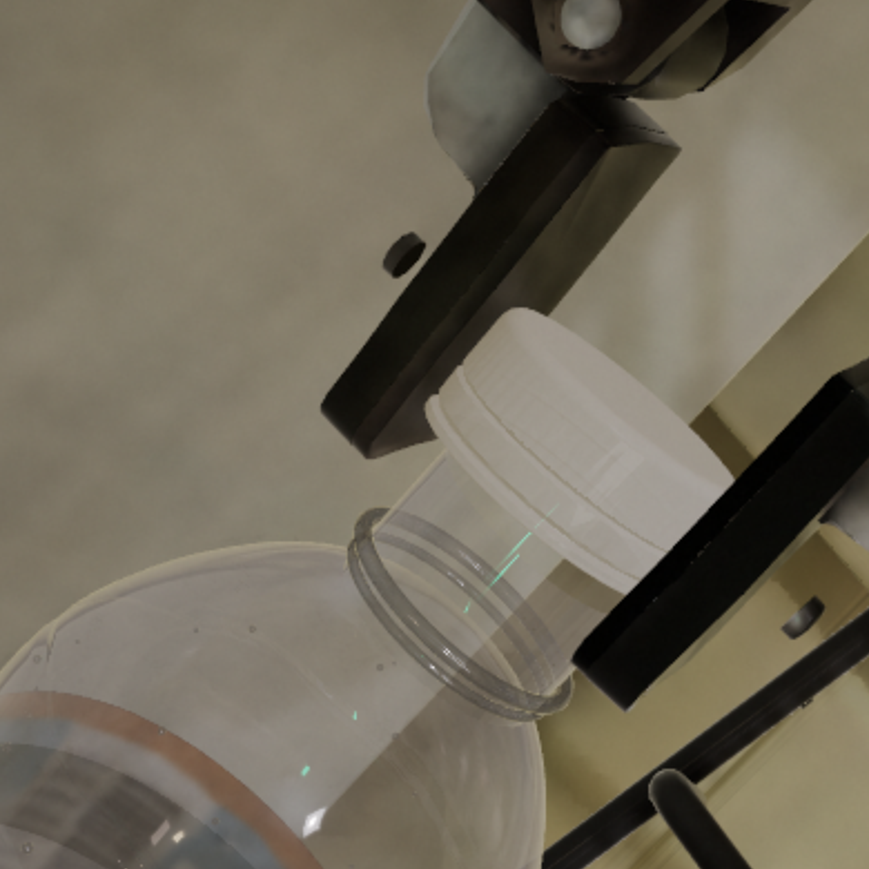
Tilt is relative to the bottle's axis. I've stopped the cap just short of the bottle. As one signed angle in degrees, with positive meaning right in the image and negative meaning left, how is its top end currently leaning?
-3°
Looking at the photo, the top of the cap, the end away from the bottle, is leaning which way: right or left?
left
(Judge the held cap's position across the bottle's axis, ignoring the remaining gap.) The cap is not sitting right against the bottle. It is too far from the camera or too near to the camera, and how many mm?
Too near to the camera, by 12 mm.
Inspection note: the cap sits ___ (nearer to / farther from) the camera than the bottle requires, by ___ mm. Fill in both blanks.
Nearer to, 12 mm
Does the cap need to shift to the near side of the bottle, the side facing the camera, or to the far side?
far
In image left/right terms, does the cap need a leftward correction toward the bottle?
No
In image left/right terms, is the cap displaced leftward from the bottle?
Yes
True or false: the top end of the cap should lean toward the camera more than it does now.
True
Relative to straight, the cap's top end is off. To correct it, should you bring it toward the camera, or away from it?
toward
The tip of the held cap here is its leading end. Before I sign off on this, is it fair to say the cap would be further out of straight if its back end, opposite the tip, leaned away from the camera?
Yes
